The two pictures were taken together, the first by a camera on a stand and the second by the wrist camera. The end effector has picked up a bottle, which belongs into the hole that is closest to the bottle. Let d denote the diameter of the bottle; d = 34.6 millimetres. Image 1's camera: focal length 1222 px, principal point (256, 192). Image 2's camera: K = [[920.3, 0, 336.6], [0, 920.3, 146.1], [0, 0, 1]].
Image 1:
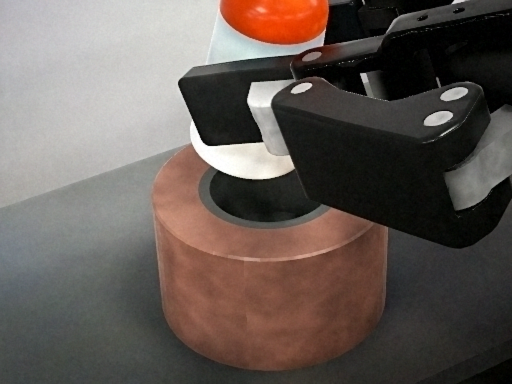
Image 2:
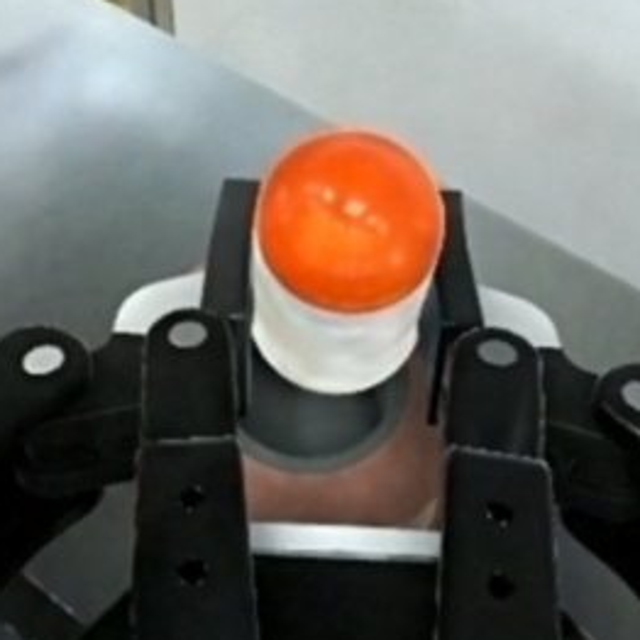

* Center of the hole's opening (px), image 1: (269, 186)
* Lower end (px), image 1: (247, 142)
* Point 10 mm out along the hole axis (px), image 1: (268, 157)
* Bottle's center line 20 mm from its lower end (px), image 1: (258, 88)
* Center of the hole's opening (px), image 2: (307, 372)
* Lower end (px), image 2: (335, 309)
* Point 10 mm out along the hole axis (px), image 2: (310, 349)
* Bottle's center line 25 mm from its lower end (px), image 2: (342, 267)
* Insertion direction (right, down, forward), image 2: [-0.08, 0.63, 0.77]
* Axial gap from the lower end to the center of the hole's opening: 10 mm
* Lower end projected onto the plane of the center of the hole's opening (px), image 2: (331, 332)
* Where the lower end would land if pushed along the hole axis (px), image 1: (249, 170)

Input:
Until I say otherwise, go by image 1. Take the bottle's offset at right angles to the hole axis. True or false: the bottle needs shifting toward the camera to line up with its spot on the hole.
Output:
True

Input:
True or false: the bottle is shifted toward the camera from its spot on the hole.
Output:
False

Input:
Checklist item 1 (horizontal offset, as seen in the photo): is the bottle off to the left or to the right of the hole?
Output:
Left

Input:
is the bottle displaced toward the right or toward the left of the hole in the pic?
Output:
toward the left

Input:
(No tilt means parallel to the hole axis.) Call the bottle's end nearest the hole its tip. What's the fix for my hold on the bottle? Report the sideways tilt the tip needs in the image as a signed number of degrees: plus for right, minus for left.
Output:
10.6°

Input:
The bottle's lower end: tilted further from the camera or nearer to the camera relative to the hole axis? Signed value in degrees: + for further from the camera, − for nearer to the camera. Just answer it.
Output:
7.5

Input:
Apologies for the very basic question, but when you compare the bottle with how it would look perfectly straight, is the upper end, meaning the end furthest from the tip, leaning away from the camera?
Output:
No
